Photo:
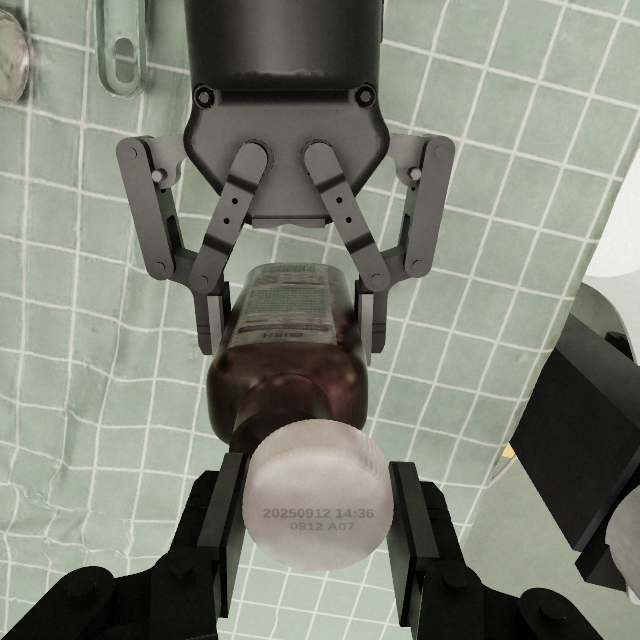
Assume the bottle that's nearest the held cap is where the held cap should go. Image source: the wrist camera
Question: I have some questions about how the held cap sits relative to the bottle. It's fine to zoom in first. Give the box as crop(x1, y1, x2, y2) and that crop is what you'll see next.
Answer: crop(180, 290, 500, 610)
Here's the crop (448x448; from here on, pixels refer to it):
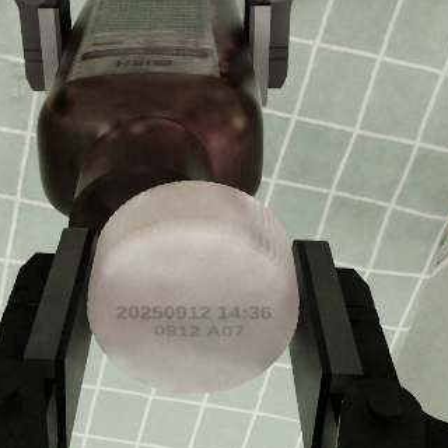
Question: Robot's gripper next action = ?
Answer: Move the held cap 11 mm to the left and 3 mm away from the viewer. Then push it straight on.
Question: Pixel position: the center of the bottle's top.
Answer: (143, 230)
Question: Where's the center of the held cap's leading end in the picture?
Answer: (193, 264)
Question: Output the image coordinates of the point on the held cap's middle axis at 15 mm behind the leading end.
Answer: (192, 315)
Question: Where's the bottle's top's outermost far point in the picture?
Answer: (142, 291)
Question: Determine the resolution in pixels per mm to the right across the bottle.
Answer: 4.4
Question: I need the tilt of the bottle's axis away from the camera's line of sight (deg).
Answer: 36°
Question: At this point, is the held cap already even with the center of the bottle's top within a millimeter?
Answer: No
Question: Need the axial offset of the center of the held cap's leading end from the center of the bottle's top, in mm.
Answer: 15 mm
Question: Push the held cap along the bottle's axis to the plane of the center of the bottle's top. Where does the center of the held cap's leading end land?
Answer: (193, 222)
